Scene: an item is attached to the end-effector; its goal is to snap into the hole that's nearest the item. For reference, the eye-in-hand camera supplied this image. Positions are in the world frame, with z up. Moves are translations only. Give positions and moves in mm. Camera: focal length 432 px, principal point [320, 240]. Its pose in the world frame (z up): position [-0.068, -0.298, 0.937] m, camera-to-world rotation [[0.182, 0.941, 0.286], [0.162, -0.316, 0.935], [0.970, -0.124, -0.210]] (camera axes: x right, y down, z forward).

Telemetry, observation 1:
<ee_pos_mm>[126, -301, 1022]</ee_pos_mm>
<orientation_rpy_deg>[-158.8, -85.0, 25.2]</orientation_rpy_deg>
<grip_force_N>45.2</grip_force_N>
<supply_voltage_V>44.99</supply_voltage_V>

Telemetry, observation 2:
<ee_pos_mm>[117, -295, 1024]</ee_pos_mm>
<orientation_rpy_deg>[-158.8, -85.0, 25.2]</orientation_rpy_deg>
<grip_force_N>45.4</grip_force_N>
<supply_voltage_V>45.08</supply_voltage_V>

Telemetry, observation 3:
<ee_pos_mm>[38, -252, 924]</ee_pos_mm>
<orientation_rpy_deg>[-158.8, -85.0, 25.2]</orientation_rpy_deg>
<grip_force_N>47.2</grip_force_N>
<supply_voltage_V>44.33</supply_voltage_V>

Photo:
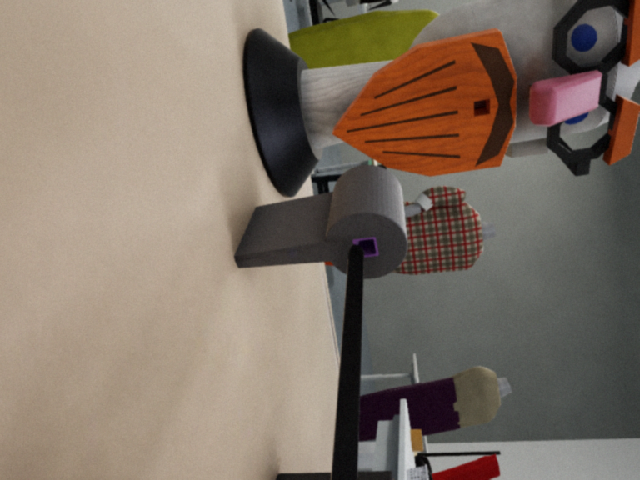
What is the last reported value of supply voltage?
44.33 V
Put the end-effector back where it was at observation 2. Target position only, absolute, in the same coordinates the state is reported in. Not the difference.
[117, -295, 1024]
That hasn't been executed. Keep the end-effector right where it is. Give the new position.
[38, -252, 924]
